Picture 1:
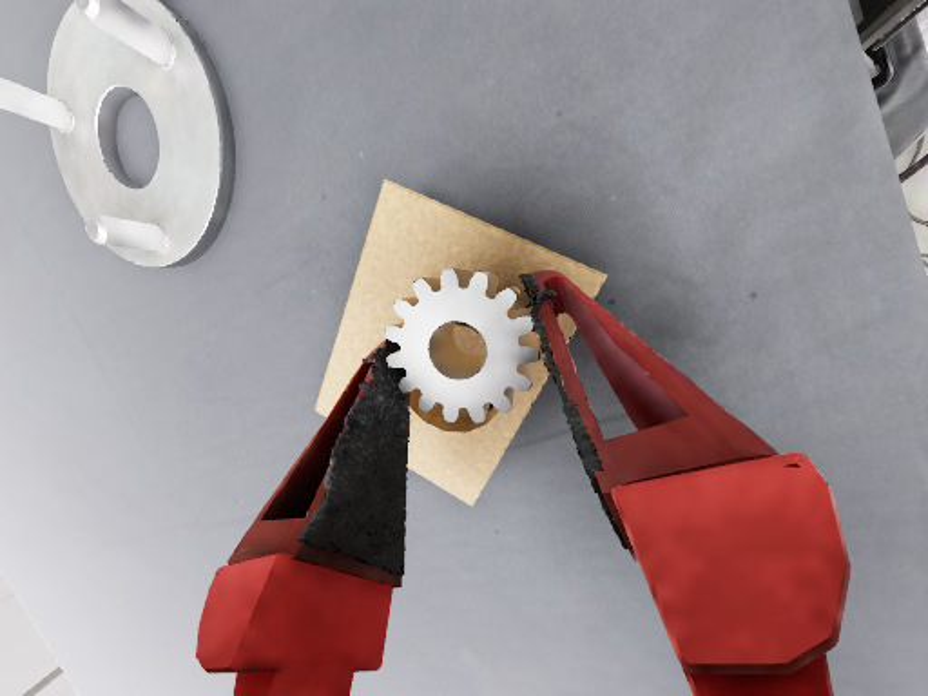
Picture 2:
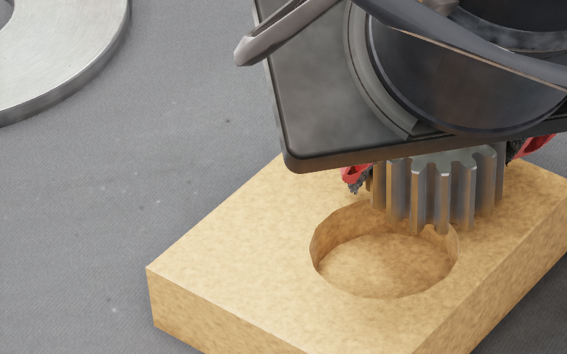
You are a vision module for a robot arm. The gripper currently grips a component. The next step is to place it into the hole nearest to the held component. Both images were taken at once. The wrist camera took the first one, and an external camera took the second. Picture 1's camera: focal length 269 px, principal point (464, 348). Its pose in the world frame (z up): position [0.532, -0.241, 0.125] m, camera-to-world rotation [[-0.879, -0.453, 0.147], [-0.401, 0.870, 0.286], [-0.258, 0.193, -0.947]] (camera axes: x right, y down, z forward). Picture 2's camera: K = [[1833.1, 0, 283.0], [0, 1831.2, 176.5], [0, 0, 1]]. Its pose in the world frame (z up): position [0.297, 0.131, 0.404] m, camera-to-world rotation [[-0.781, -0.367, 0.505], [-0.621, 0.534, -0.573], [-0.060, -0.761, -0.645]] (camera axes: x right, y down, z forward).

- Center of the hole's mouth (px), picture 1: (450, 380)
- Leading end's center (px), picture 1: (474, 334)
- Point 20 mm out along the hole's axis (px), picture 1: (431, 398)
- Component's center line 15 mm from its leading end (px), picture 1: (465, 343)
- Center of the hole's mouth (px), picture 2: (384, 246)
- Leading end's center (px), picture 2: (434, 188)
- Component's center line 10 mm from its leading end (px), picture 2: (435, 164)
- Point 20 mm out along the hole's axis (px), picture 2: (382, 197)
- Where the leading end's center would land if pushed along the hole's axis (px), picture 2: (434, 207)
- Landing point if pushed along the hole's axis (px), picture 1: (479, 331)
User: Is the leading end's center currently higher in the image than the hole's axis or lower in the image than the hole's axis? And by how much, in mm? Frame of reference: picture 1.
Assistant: 20.4 mm higher
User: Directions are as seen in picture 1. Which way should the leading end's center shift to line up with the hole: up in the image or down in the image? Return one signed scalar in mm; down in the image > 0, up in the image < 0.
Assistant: 20.4
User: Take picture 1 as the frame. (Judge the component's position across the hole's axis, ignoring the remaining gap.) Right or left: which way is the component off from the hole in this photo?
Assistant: It's off to the right.
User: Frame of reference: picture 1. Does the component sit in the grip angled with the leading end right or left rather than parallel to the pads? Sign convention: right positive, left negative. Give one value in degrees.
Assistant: 0
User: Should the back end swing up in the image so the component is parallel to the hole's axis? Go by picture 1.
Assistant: Yes
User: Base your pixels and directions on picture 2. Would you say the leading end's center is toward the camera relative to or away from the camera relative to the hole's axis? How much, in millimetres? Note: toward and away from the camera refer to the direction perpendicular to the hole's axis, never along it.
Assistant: 17.6 mm away
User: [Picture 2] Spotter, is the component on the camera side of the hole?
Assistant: No
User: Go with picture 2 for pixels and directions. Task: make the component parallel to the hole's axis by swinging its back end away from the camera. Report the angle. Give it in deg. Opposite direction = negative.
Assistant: 2
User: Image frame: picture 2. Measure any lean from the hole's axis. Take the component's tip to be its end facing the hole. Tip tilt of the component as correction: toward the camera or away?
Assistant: As correction, the tip should be tilted 2° toward the camera.
